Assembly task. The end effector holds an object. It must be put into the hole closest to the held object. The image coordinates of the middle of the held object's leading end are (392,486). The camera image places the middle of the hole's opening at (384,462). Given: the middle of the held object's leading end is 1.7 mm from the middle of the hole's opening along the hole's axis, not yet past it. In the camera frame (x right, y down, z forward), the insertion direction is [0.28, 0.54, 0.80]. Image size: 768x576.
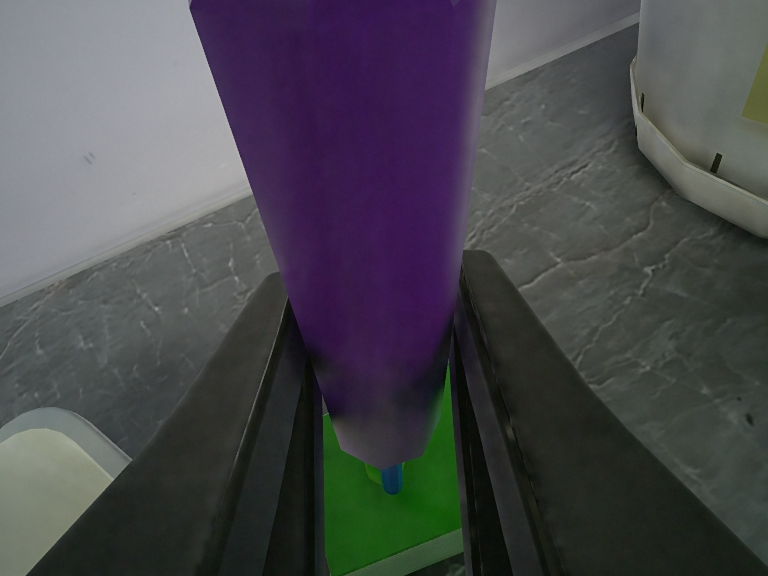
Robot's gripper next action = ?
Swing the object's rear end 14° left and 3° toward the bottom of the picture, pivoting on its leading end. Move the object 2.7 mm left and 6.6 mm toward the top of the picture. Then guide it straight in.
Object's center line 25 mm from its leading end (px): (389,455)
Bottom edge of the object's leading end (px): (392,496)
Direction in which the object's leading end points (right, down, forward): [0.04, 0.60, 0.80]
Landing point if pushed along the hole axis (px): (394,488)
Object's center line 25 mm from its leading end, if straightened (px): (362,463)
